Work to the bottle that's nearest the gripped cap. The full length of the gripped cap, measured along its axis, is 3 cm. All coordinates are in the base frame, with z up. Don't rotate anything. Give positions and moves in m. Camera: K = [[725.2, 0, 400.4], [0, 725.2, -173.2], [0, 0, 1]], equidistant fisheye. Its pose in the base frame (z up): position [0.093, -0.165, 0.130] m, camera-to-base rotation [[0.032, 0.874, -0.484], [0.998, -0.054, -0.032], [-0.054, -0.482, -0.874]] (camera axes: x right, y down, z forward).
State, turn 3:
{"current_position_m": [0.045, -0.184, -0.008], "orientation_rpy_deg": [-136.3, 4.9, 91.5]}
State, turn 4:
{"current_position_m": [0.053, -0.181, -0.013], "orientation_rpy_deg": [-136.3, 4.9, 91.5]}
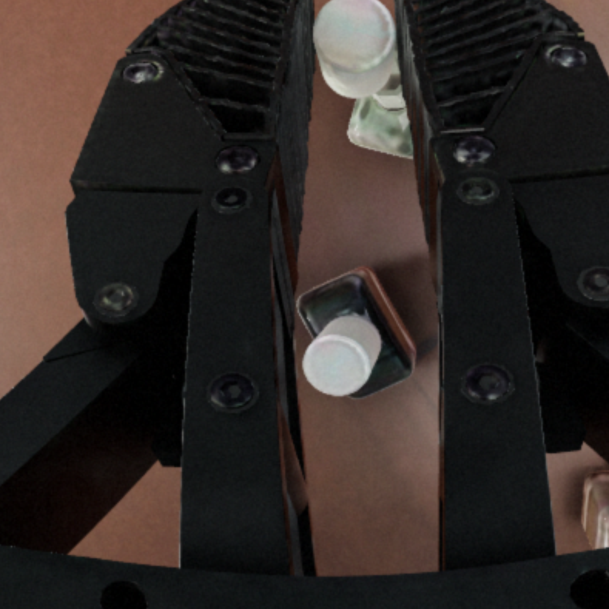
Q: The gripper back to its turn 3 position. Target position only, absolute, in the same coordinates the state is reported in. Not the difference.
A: [0.045, -0.184, -0.008]
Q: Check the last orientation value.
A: [-136.3, 4.9, 91.5]
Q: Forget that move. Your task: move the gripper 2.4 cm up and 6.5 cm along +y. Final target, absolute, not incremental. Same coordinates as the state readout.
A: [0.053, -0.116, 0.011]
